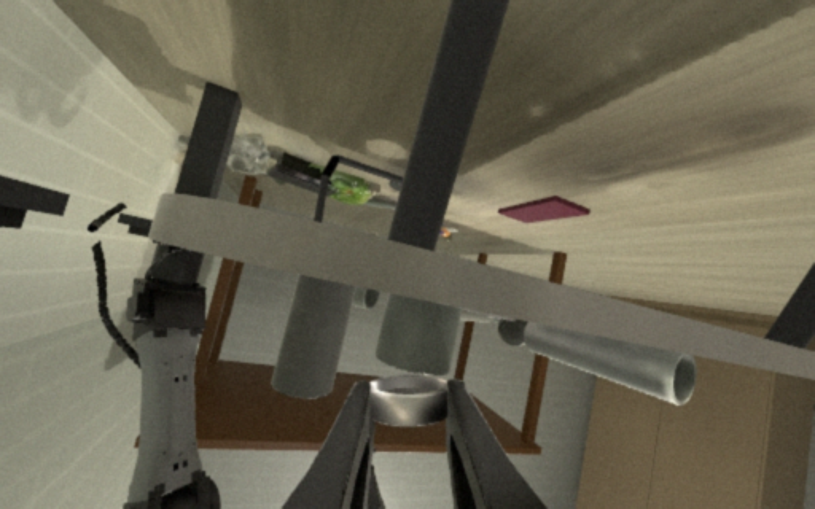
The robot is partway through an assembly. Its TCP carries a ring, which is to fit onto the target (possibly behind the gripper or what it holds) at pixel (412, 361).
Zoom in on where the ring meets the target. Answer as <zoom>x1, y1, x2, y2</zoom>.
<zoom>290, 270, 470, 450</zoom>
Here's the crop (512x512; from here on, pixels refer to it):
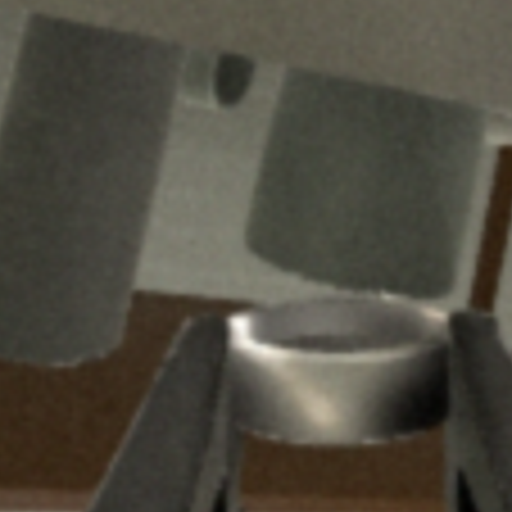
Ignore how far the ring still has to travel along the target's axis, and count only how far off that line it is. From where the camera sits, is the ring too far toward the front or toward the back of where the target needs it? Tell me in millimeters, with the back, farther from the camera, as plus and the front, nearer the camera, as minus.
-7 mm
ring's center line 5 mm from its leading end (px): (339, 371)
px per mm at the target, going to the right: 8.4
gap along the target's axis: 5 mm
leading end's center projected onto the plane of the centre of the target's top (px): (348, 277)
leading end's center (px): (338, 323)
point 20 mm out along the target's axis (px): (312, 430)
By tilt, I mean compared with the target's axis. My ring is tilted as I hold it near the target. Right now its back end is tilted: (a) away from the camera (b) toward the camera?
b
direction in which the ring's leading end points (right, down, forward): [-0.01, -0.99, 0.15]
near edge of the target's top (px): (341, 290)
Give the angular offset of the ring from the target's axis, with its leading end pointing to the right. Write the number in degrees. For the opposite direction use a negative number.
-13
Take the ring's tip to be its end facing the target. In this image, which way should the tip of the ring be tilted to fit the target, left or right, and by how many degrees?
Right, 13 degrees
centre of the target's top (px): (348, 260)
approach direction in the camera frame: [0.22, -0.97, 0.09]
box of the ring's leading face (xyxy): [220, 296, 457, 358]
